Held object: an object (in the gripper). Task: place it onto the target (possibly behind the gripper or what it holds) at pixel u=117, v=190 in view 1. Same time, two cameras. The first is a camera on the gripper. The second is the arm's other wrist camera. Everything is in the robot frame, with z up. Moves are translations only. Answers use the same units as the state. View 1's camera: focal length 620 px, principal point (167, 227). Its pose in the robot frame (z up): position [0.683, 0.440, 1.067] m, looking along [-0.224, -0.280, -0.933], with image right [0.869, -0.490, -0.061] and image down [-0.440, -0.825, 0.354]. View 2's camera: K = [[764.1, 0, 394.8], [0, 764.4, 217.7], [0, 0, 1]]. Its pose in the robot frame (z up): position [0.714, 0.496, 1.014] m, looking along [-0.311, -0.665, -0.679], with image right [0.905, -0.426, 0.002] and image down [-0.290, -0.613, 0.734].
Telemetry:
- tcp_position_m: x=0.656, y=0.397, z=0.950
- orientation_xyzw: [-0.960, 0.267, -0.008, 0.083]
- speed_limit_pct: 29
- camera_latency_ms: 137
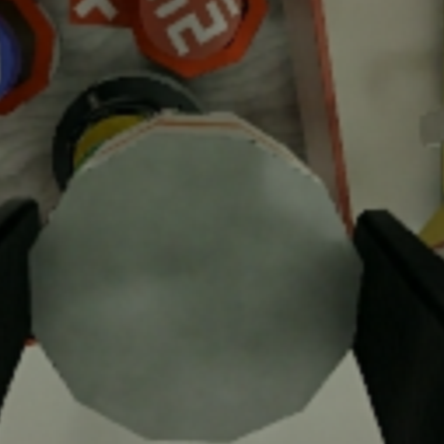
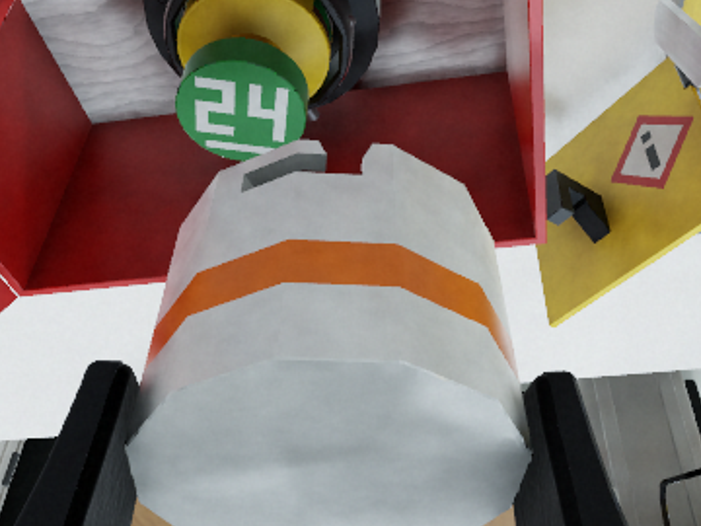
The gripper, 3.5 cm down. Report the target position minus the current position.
x=0.000, y=0.000, z=-0.035
